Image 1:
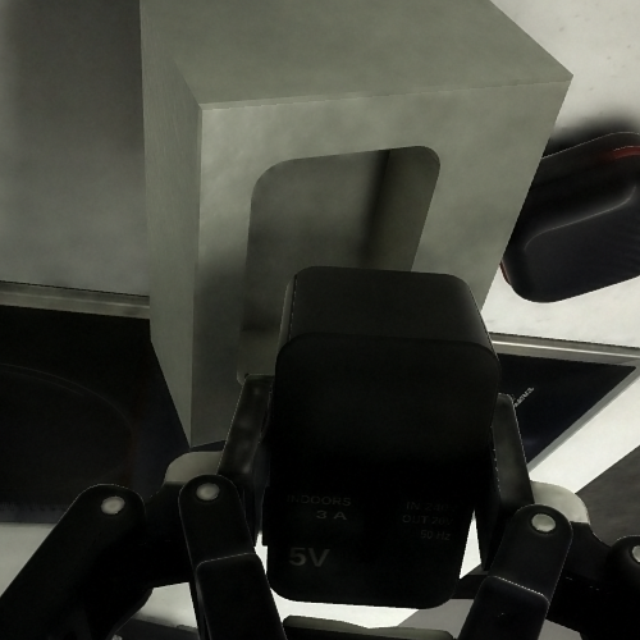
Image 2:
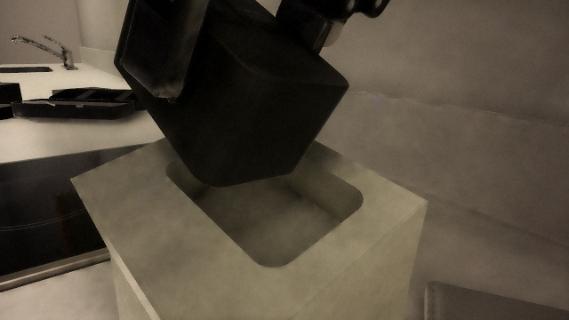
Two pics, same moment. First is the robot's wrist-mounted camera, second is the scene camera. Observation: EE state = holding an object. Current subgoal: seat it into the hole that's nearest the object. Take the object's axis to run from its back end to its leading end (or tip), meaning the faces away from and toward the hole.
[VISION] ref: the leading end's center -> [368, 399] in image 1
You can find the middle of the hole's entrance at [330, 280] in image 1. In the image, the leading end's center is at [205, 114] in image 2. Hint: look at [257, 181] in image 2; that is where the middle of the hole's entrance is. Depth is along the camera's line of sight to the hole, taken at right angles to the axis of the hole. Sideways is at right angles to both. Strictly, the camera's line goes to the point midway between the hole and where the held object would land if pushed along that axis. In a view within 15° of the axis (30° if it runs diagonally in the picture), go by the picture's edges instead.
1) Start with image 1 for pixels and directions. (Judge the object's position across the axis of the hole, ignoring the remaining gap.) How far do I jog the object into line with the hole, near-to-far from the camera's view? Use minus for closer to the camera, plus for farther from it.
-22 mm
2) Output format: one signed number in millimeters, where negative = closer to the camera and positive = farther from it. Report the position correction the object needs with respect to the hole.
-22
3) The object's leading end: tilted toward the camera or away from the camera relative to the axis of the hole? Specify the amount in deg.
away, 29 degrees
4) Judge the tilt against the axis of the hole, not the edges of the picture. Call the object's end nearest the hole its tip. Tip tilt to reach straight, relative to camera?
29° toward the camera.
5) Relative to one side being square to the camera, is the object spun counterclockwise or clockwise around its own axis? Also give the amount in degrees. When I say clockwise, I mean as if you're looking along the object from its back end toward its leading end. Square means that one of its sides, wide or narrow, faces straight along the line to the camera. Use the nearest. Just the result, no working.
clockwise, 9 degrees
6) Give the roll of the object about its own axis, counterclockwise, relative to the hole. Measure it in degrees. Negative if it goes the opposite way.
1
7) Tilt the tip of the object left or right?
Left
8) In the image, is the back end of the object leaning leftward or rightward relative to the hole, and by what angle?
Leftward, 12°
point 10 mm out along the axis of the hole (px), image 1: [345, 305]
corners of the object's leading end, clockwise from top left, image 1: [286, 261], [478, 274], [435, 514], [275, 503]
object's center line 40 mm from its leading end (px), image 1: [374, 486]
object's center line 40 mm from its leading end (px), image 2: [246, 20]
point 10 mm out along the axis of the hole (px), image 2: [254, 161]
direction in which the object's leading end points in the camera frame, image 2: [-0.46, 0.73, 0.50]
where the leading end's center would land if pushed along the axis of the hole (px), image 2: [215, 162]
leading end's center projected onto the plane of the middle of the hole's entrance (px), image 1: [334, 339]
